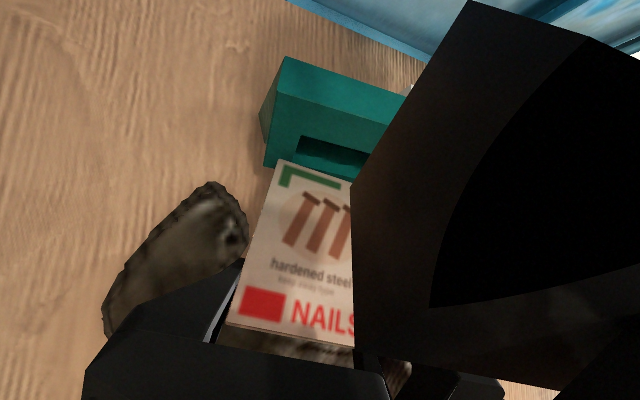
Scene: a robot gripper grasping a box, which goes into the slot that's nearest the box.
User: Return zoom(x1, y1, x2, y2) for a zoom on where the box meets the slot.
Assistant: zoom(150, 80, 440, 370)
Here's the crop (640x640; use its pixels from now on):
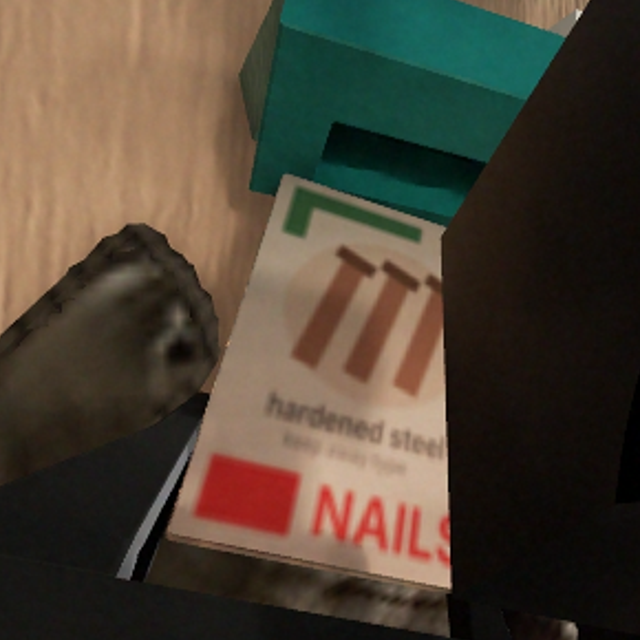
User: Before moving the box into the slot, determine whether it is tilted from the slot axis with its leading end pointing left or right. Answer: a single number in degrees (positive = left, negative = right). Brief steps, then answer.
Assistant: Leading end at (382, 230)
50 mm back along its center line: (353, 386)
If it were straight, that would be at (372, 388)
The difference has a component of 18.5 px left
At about 3.86 px/mm, that's 18.5 / 3.86 = 4.8 mm
Its rear end leans asin(4.8 / 50) = 6° that way, so its leading end points right
Answer: -6
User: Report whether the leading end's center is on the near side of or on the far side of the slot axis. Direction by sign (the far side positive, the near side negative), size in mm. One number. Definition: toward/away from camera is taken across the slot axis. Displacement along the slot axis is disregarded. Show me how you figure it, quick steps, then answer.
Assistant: Leading end at (382, 230), slot at (436, 183)
Gap along the axis ≈ 6.9 mm
Pushed straight in, it lands at (383, 213)
Its miss has a component of 30.7 px to the far side
Scale that way ≈ 2.1 px/mm
Offset = 30.7 / 2.1 = 14.6 mm
Answer: 14.6
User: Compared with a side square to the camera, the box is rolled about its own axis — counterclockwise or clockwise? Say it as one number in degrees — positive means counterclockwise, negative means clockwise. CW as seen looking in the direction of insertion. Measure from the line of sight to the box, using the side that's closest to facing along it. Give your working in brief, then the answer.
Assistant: Across its leading end, its midline runs from (275, 195) to (480, 263)
Square to the camera, that would run from (274, 211) to (490, 250)
So it's rolled about 13° clockwise
Answer: -13
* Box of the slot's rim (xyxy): [311, 120, 565, 233]
